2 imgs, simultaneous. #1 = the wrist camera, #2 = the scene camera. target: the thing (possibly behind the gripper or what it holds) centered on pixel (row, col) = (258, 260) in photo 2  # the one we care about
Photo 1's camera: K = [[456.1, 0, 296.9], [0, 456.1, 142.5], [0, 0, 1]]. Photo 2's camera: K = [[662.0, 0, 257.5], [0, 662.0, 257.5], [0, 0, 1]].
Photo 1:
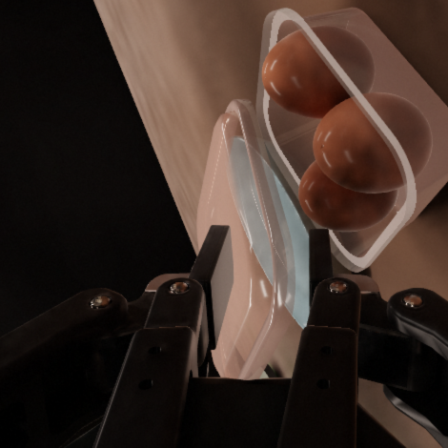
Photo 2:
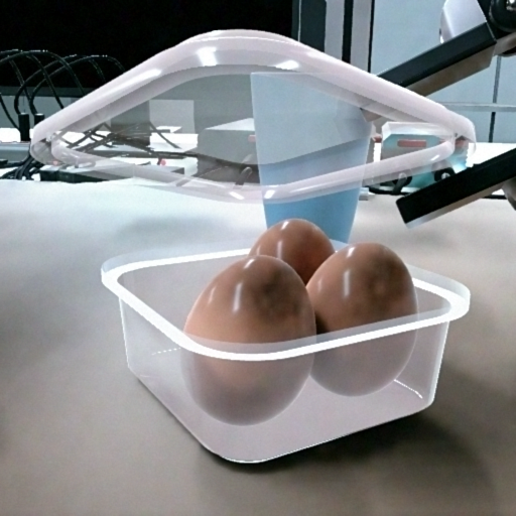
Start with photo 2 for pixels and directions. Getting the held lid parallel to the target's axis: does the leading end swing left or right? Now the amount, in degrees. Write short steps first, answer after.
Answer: Leading end at (249, 157)
10 mm back along its center line: (249, 123)
If it were straight, that would be at (250, 121)
The difference has a component of 0.2 px left
At about 3.52 px/mm, that's 0.2 / 3.52 = 0.1 mm
Its back end leans asin(0.1 / 10) = 1° that way, so its leading end points right
Answer: left, 1°
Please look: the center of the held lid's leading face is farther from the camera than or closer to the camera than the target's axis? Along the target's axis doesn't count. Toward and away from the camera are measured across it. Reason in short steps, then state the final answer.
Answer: Photo 2: leading end at (249, 157), target at (260, 258)
Photo 1: leading end at (244, 241), target at (303, 205)
Let g be the gap along the axis, d the offset away from photo 2's camera, and s the offset to the right in photo 2
s ≈ -3.6 mm
In photo 2 it looks 28.7 mm out along the axis: 0.97 g + 0.25 d = 28.7
In photo 1 it looks 2.6 mm across the axis (down is positive): -0.98 d + 0.22 s = 2.6
Solving: g = 30.5 mm, d = -3.5 mm
Answer: closer
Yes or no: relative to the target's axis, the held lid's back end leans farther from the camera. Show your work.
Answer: If it were straight, the held lid would be seen about 84° from end-on
It's seen about 106° from end-on
Its back end leans 106 - 84 = 22° farther from the camera, so its leading end points closer to the camera
Answer: yes
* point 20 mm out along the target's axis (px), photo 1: (265, 224)
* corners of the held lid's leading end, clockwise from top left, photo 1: (245, 77), (307, 293), (242, 408), (212, 215)
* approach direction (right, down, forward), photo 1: [0.86, -0.36, 0.37]
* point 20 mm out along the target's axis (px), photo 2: (261, 192)
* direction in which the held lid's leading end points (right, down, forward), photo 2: [-0.01, 0.99, -0.13]
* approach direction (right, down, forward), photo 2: [-0.02, 0.97, 0.25]
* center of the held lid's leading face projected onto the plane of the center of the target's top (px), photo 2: (247, 260)
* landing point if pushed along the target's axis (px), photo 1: (303, 212)
